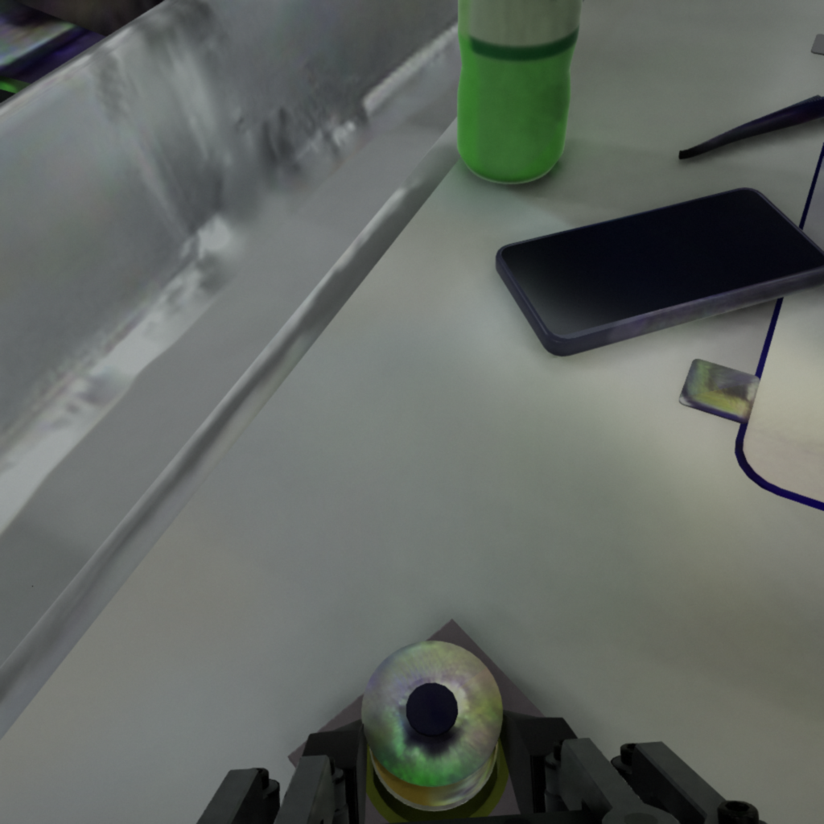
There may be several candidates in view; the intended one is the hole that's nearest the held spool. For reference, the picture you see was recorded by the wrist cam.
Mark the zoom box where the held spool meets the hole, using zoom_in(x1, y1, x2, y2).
zoom_in(310, 614, 520, 824)
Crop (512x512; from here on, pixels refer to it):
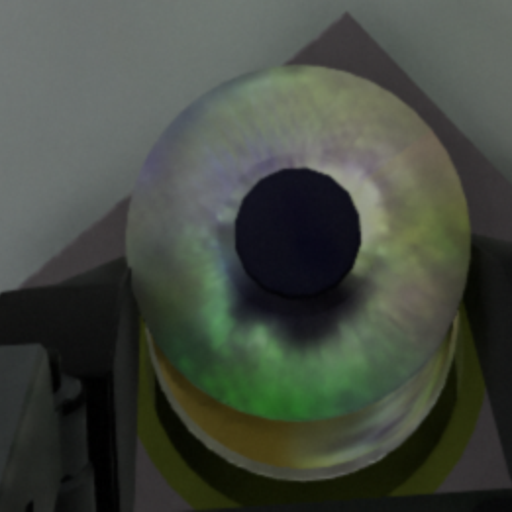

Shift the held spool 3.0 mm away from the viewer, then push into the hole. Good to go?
Yes. It's already straight, so go ahead.

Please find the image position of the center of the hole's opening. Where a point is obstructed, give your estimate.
x=303, y=341

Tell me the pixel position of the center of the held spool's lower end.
x=301, y=309

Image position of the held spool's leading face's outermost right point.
x=457, y=301

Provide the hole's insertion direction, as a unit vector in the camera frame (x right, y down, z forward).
[0.04, 0.64, 0.77]

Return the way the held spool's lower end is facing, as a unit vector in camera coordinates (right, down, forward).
[0.04, 0.63, 0.77]

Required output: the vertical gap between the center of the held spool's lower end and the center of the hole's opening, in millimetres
23.8

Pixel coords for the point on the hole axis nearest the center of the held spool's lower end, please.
x=300, y=284

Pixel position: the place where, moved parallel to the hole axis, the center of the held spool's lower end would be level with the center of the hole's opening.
x=304, y=365
